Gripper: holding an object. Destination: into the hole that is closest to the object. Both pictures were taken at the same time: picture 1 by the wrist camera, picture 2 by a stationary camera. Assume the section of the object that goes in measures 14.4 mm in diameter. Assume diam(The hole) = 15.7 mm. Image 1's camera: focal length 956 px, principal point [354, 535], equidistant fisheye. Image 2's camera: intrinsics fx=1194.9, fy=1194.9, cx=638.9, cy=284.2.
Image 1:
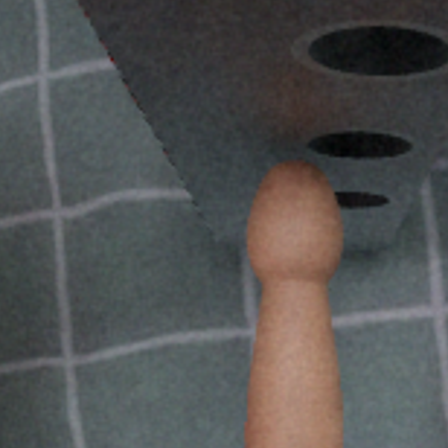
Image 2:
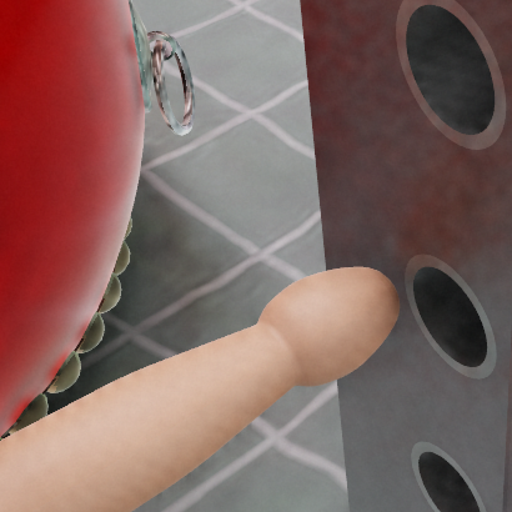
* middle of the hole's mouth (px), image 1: [359, 146]
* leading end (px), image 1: [295, 162]
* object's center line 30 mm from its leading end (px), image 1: [294, 360]
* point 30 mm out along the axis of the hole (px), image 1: [355, 342]
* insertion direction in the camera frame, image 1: [0.02, -0.99, -0.14]
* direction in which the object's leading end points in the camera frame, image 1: [0.00, -0.99, -0.15]
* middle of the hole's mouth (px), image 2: [449, 317]
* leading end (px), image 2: [389, 288]
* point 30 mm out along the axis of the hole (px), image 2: [262, 429]
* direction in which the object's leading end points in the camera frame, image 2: [0.67, -0.46, 0.58]
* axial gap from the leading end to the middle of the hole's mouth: 2.9 mm
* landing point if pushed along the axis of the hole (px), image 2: [405, 279]
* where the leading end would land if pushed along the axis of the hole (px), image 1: [296, 143]
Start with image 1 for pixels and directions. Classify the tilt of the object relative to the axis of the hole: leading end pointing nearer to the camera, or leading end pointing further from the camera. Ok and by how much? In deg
nearer, 0.6°
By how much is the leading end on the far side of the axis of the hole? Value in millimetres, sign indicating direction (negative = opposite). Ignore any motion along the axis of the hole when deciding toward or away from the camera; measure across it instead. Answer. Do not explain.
-0.6
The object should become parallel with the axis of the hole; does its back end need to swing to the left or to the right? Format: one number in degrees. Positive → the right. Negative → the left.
-1.0
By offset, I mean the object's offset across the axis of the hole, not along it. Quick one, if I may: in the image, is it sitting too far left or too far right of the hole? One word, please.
left
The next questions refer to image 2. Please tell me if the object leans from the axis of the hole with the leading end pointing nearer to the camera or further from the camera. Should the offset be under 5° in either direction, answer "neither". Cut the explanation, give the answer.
neither
